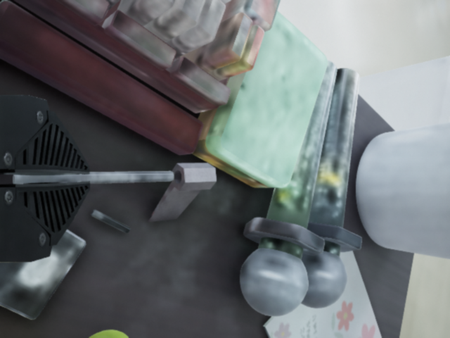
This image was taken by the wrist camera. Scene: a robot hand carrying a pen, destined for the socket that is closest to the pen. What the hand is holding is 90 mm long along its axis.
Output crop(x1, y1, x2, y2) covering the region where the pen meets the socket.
crop(110, 120, 210, 220)
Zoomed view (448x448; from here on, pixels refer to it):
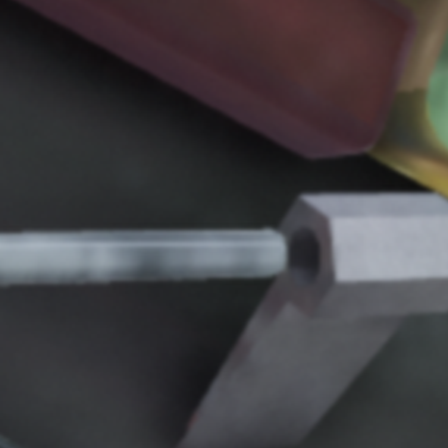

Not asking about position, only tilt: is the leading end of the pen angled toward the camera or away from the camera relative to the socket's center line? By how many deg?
0°

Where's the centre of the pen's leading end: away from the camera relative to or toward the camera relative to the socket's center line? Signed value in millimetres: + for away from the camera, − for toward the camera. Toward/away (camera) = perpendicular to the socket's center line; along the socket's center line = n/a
-3

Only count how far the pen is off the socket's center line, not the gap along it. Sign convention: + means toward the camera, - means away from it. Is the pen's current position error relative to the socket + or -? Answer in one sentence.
The error is +.

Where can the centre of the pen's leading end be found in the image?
(276, 252)

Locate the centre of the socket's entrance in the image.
(304, 257)

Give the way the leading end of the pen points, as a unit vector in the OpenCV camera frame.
[0.77, -0.01, 0.64]

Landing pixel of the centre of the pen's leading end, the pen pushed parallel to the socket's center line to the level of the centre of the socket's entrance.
(315, 251)
